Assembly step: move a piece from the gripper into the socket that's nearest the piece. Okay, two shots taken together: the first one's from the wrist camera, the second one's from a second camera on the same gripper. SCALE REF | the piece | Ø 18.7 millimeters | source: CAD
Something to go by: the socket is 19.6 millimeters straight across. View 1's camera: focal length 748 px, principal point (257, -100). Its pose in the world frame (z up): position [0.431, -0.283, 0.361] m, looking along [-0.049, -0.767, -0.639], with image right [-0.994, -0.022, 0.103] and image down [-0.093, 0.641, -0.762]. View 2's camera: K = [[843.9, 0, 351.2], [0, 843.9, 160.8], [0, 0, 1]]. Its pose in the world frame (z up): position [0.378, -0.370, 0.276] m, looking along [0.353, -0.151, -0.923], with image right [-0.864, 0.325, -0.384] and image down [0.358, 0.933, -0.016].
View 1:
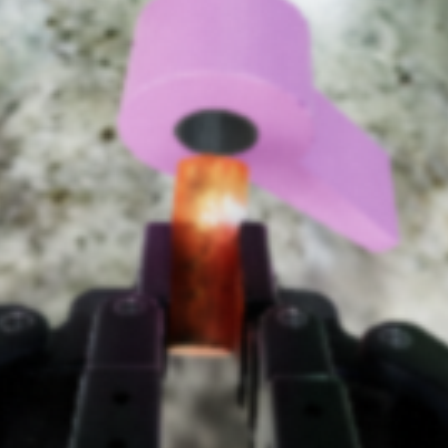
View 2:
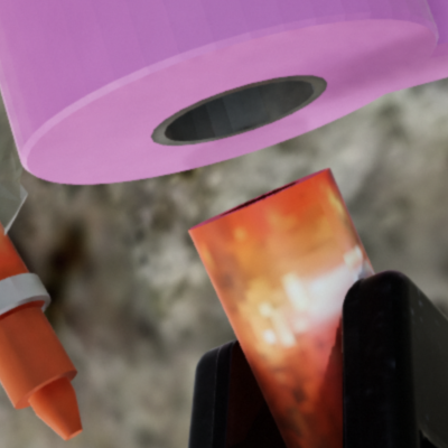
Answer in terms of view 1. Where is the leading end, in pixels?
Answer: (213, 168)

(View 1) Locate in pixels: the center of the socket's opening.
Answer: (216, 133)

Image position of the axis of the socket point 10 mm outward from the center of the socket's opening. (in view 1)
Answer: (214, 167)

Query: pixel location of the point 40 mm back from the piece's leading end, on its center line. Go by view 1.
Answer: (199, 347)

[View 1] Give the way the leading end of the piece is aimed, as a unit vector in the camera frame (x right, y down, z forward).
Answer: [0.04, -0.78, 0.62]

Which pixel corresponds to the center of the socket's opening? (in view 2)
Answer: (240, 112)

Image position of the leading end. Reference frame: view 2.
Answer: (259, 198)

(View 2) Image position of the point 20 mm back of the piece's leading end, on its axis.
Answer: (325, 347)

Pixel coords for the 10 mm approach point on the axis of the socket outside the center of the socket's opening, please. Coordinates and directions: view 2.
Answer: (265, 186)

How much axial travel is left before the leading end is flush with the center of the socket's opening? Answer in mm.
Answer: 11.4 mm

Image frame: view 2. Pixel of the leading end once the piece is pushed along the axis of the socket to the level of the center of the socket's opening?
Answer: (231, 112)

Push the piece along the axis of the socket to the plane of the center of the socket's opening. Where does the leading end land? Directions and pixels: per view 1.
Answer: (215, 129)

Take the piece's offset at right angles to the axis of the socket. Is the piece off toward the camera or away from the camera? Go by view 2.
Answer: toward the camera

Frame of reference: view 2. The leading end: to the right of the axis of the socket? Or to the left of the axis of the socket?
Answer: left

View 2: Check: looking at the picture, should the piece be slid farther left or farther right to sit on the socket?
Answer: Farther right

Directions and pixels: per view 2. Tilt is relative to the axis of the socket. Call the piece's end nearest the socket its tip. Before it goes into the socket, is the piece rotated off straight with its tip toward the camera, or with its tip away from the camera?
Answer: It's rotated with its tip toward the camera.

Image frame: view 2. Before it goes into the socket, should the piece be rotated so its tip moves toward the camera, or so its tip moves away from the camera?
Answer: It should be rotated so its tip moves away from the camera.

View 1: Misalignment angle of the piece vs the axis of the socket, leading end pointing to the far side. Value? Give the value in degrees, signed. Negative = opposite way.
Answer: -11.7
